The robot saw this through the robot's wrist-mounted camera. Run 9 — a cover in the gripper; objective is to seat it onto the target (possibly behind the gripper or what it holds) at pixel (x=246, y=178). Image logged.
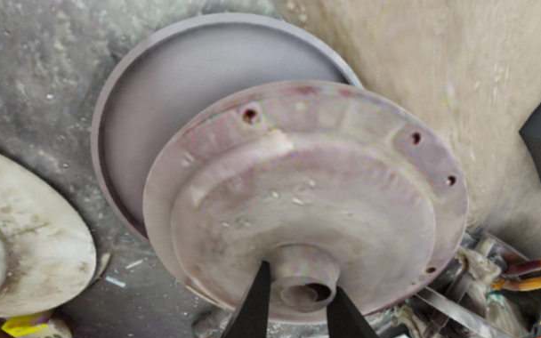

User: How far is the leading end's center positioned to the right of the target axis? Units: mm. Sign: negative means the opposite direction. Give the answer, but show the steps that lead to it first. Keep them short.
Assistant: Leading end at (297, 228), target at (246, 178)
Gap along the axis ≈ 25.0 mm
Pushed straight on, it lands at (291, 208)
Its miss has a component of 38.9 px to the right
Scale that way ≈ 1.28 px/mm
Offset = 38.9 / 1.28 = 30.4 mm
=> 30.4
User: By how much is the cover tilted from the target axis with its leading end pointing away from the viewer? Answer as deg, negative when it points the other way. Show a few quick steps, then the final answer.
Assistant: Leading end at (297, 228)
50 mm back along its center line: (299, 296)
If it were straight, that would be at (315, 291)
The difference has a component of 3.1 px away from the viewer
At about 1.15 px/mm, that's 3.1 / 1.15 = 2.7 mm
Its tail end leans asin(2.7 / 50) = 3° that way, so its leading end points toward the viewer
=> -3
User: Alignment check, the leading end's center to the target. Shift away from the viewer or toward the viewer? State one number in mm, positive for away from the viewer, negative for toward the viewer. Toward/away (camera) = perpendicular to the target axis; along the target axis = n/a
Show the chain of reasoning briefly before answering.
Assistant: Leading end at (297, 228), target at (246, 178)
Gap along the axis ≈ 25.0 mm
Pushed straight on, it lands at (291, 208)
Its miss has a component of 36.9 px away from the viewer
Scale that way ≈ 1.07 px/mm
Offset = 36.9 / 1.07 = 34.5 mm
=> -34.5
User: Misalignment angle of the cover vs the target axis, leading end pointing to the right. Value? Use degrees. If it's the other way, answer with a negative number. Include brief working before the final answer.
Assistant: Leading end at (297, 228)
50 mm back along its center line: (299, 296)
If it were straight, that would be at (315, 291)
The difference has a component of 16.8 px to the left
At about 1.85 px/mm, that's 16.8 / 1.85 = 9.1 mm
Its tail end leans asin(9.1 / 50) = 10° that way, so its leading end points to the right
=> 10
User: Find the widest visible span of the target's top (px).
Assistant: 288
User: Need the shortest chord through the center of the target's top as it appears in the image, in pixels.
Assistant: 258
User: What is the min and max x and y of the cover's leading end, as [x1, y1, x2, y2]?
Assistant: [156, 80, 451, 304]
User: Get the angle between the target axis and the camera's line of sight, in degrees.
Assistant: 29
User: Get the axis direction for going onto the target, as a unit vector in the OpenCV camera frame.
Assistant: [-0.12, -0.47, 0.87]
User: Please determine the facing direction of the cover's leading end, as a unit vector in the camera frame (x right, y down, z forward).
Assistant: [0.05, -0.54, 0.84]
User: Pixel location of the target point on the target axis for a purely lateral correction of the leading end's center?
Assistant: (246, 197)
